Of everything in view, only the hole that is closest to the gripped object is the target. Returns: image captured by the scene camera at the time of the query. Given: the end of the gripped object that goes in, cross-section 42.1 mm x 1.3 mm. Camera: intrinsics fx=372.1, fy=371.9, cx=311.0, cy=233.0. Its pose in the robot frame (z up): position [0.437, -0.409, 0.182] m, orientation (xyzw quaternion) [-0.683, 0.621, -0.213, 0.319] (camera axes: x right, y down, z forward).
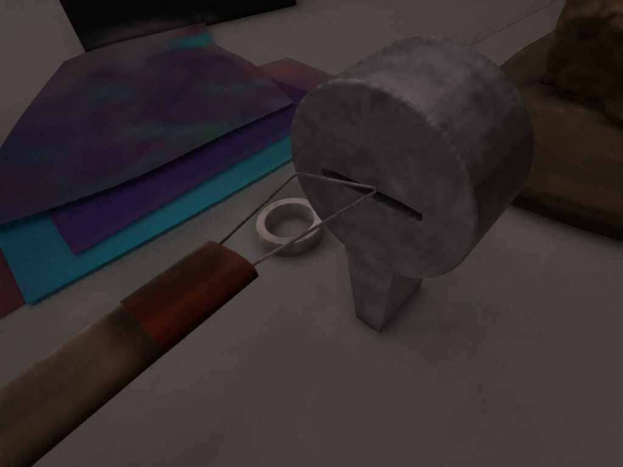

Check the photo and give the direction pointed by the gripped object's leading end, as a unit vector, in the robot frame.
[0.82, -0.57, 0.00]

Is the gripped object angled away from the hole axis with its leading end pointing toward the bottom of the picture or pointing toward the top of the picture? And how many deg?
0°

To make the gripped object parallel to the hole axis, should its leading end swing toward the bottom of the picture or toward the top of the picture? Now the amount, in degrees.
0°

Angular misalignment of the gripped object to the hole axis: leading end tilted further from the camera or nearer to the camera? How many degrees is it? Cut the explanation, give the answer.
1° further

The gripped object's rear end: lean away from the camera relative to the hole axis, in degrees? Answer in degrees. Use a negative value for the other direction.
-1

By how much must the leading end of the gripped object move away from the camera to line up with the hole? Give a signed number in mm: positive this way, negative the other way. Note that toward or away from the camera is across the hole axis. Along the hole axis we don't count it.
-5.8

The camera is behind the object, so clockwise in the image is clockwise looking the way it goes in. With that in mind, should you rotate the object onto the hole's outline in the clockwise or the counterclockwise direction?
Rotate it in the clockwise direction.

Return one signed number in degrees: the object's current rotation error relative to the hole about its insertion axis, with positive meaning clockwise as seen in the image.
-14

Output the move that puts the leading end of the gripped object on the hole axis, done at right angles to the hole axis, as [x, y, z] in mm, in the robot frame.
[-7.1, -10.0, -2.6]
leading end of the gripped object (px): [335, 179]
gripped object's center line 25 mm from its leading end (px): [288, 215]
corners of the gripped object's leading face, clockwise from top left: [298, 171], [379, 186], [379, 189], [299, 173]
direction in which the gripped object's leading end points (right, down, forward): [0.67, -0.57, 0.47]
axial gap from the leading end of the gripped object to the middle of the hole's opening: 3.8 mm
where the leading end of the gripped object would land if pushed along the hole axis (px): [341, 174]
